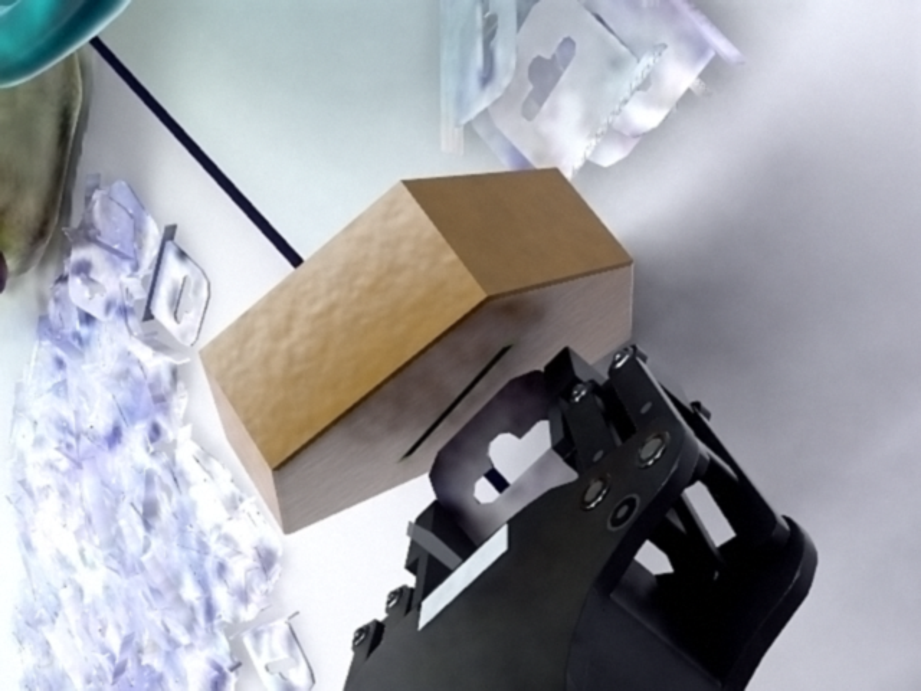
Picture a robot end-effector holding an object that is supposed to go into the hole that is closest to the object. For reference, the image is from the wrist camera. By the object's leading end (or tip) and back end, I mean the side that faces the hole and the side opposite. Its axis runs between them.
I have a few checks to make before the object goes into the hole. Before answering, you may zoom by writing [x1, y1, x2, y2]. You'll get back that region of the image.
[330, 260, 600, 530]
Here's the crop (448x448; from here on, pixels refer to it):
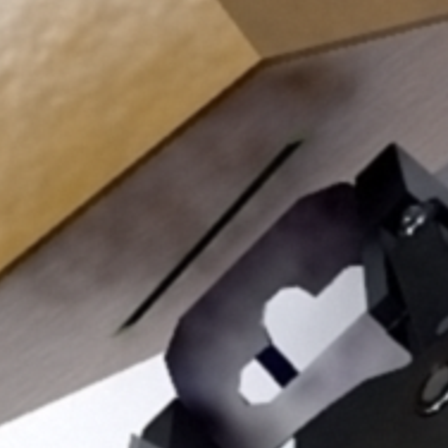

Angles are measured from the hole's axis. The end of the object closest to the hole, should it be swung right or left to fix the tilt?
It should be swung right.

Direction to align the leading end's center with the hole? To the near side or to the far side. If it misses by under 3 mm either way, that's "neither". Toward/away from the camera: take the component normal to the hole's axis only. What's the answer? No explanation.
Near side

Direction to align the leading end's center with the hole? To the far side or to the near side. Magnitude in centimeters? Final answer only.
0.8 cm to the near side

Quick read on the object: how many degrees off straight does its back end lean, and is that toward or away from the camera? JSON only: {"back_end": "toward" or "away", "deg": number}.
{"back_end": "away", "deg": 2.8}

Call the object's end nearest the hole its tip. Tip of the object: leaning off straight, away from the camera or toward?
Toward

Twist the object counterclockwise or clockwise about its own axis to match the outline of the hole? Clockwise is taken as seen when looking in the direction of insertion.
Counterclockwise

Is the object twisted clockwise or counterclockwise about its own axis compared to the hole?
Clockwise

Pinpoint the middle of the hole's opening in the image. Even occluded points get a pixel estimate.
[205, 240]

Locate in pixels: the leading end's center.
[240, 258]

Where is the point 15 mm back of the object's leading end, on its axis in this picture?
[314, 343]

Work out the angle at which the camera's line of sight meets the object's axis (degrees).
80.6

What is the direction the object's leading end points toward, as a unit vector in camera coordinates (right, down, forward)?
[-0.65, -0.72, 0.23]

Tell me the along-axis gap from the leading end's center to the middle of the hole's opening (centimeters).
0.3

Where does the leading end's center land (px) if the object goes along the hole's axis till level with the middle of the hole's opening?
[228, 241]
